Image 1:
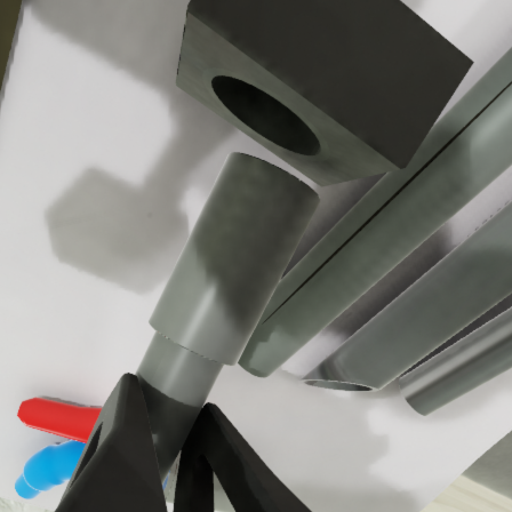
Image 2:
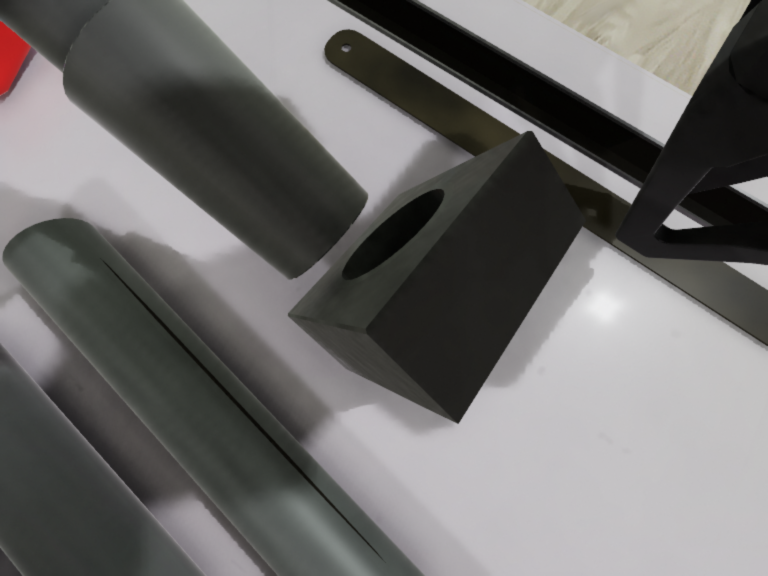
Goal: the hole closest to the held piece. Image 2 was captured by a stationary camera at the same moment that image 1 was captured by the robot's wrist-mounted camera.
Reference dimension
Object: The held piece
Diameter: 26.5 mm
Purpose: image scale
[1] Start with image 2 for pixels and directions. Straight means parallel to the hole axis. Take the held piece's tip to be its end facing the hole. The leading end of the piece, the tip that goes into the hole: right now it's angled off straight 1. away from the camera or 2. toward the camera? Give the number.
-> 1
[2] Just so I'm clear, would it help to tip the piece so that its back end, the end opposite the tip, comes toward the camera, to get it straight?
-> No
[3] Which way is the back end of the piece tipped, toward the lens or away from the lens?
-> Toward the lens
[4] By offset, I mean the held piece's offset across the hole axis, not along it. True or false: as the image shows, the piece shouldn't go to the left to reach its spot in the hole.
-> True
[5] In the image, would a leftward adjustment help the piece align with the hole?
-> No
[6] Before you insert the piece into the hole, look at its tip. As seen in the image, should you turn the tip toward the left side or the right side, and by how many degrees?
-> The left side, 4 degrees
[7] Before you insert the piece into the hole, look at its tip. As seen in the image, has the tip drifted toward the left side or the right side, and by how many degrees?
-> The right side, 4 degrees
